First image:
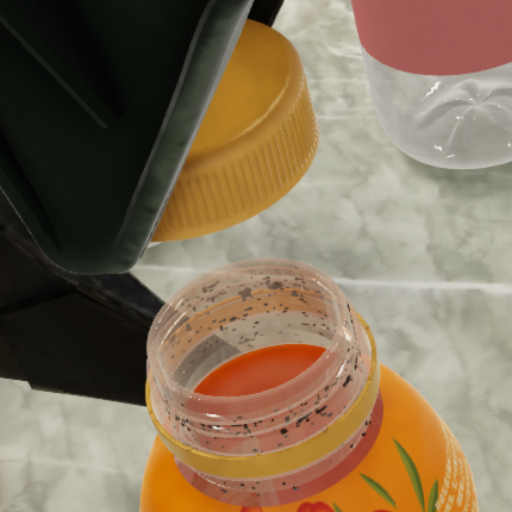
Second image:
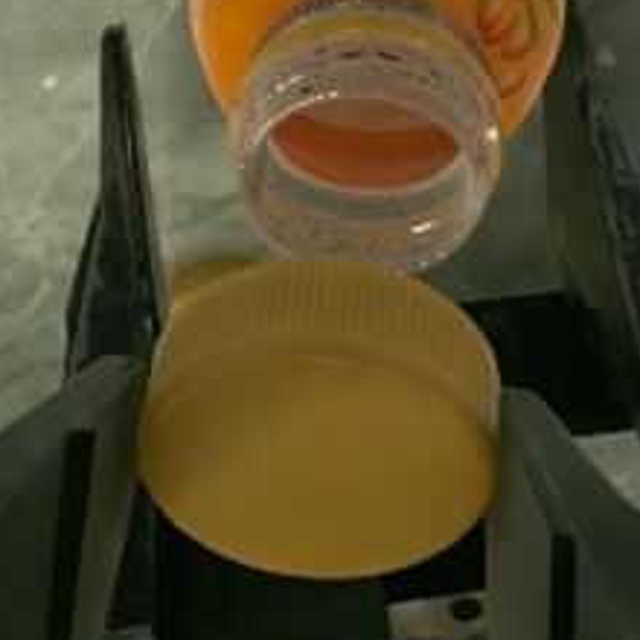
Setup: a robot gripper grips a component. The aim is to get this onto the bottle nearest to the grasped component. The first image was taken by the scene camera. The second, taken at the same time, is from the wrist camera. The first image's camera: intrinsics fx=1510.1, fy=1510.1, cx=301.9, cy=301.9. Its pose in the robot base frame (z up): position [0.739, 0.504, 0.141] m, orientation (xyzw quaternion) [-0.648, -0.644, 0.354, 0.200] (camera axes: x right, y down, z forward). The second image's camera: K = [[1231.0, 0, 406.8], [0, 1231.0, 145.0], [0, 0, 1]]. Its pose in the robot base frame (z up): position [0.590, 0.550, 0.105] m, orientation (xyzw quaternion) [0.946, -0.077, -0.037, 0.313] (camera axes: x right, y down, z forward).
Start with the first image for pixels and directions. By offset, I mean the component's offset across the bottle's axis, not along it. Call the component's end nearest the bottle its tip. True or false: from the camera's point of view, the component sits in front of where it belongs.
False
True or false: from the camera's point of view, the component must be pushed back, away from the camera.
False
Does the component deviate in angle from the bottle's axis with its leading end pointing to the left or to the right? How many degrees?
1° left
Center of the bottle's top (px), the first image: [246, 326]
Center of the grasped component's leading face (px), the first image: [189, 155]
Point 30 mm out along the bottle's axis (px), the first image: [201, 188]
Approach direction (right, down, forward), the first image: [0.20, 0.72, 0.67]
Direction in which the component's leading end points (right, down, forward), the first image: [0.19, 0.72, 0.66]
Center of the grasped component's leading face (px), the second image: [326, 386]
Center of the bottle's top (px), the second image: [362, 191]
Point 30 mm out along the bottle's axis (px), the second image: [349, 349]
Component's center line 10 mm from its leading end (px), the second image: [318, 453]
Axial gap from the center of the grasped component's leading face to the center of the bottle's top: 34.5 mm
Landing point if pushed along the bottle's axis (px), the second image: [344, 200]
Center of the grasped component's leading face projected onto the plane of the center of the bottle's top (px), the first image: [241, 315]
